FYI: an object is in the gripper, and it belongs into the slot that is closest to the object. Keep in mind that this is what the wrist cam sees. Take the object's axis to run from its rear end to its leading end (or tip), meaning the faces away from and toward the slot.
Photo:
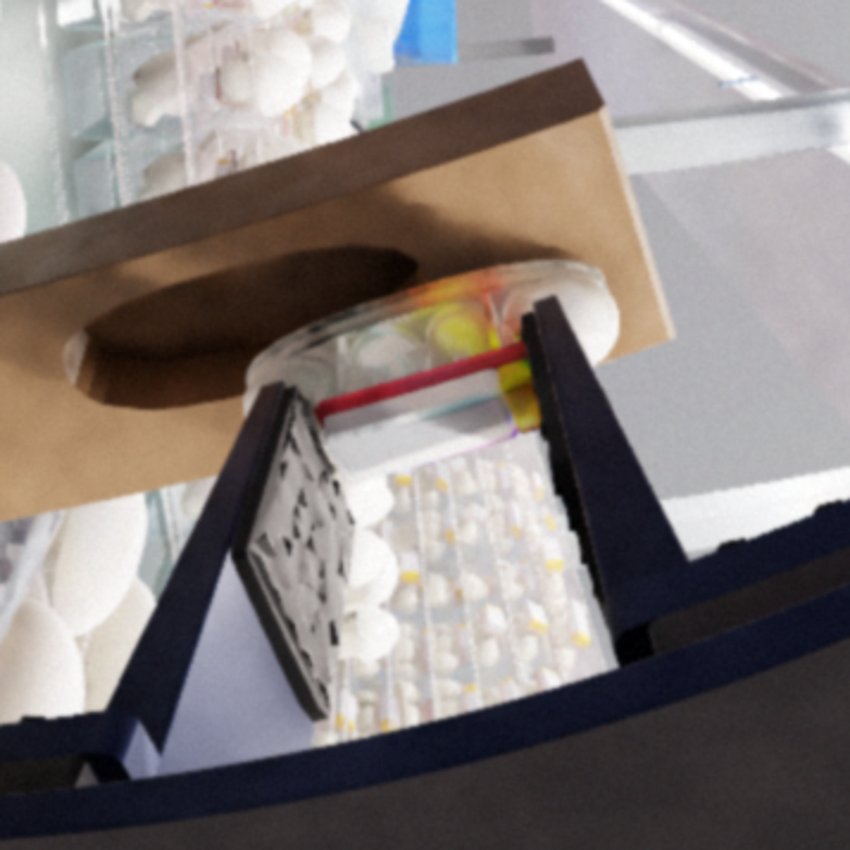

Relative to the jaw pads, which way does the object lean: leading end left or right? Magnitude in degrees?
right, 1°
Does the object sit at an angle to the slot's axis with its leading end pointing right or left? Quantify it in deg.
0°
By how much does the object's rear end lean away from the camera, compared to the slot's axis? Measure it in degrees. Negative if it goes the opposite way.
1
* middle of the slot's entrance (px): (240, 332)
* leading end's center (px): (426, 342)
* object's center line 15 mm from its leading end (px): (432, 401)
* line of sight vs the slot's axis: 35°
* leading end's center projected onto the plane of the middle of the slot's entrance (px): (424, 331)
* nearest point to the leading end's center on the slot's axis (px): (239, 343)
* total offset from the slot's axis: 29.3 mm
